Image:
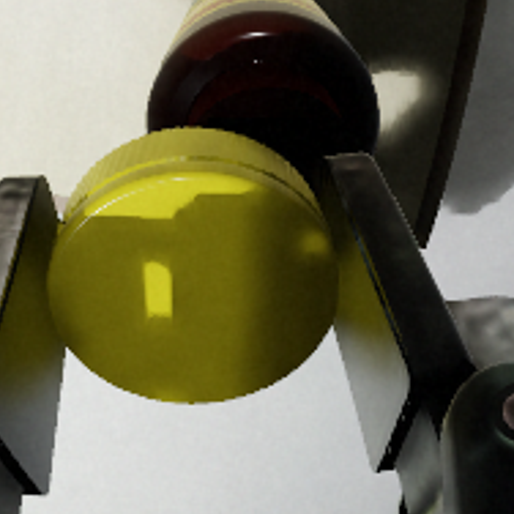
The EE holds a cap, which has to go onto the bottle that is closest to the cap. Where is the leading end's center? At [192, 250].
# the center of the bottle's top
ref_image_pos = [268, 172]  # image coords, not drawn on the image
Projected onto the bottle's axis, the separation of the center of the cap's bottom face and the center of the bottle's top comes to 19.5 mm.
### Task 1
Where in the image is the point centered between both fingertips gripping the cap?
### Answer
[188, 217]
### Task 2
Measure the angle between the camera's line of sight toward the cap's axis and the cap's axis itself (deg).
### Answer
33 degrees
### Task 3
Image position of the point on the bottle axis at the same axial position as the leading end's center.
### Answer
[274, 229]
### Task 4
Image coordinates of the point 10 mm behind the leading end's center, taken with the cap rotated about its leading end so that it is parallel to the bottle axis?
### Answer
[186, 290]
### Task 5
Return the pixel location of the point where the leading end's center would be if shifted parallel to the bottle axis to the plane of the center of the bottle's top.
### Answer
[200, 190]
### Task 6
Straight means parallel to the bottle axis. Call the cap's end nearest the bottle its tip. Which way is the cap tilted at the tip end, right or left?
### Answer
Left
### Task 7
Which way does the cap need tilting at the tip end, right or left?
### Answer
Right
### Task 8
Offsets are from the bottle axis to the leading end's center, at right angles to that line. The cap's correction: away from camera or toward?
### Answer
Toward the camera.
